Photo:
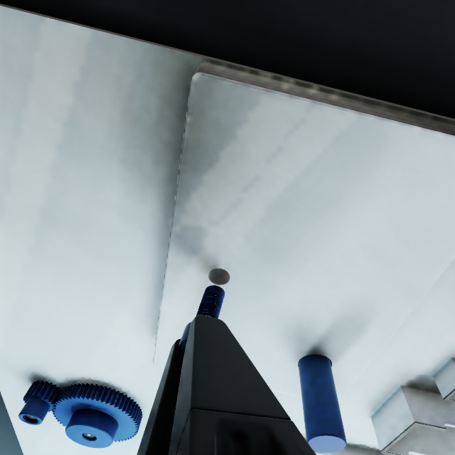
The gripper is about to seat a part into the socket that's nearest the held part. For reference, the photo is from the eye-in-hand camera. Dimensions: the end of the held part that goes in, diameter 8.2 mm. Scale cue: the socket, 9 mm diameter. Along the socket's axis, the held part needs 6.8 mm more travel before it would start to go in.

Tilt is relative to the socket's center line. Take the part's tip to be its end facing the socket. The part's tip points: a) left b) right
b
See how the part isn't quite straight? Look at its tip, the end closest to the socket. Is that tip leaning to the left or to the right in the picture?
Right
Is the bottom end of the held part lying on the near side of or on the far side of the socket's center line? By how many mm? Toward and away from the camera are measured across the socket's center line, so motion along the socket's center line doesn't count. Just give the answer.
Far side, 2 mm
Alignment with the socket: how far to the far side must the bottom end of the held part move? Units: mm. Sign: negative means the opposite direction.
-2
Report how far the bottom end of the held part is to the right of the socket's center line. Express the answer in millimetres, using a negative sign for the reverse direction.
-1
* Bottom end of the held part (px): (215, 292)
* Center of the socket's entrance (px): (219, 276)
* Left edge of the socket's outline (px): (208, 275)
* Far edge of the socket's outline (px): (217, 284)
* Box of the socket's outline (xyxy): [208, 268, 229, 284]
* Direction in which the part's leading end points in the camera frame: [0.19, -0.52, 0.83]
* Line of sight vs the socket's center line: 42°
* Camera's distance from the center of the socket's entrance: 13.1 cm
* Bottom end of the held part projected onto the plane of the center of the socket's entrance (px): (217, 280)
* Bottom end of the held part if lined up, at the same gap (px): (217, 288)
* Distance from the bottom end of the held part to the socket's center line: 2 mm
